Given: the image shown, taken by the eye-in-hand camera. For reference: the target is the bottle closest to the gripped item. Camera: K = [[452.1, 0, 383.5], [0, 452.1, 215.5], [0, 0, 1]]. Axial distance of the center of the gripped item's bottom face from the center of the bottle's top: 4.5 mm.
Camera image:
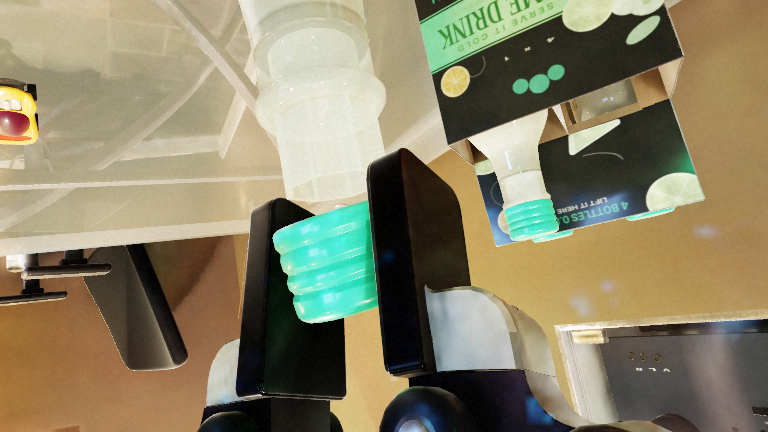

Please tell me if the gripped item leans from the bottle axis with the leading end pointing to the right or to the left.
left
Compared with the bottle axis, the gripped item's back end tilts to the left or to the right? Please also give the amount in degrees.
right, 7.4°
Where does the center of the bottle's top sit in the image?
(336, 186)
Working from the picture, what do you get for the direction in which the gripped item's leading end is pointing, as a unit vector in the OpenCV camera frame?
[-0.31, -0.95, 0.02]
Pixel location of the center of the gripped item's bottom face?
(337, 213)
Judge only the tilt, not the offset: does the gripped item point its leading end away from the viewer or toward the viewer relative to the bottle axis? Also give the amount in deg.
toward, 8.7°
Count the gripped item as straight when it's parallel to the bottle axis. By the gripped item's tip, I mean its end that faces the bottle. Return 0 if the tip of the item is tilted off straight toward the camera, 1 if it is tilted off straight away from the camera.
0
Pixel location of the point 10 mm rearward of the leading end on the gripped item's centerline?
(353, 263)
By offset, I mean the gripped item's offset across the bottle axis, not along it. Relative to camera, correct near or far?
Near
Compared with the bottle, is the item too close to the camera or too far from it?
Too far
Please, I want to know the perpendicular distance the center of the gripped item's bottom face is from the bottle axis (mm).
2 mm
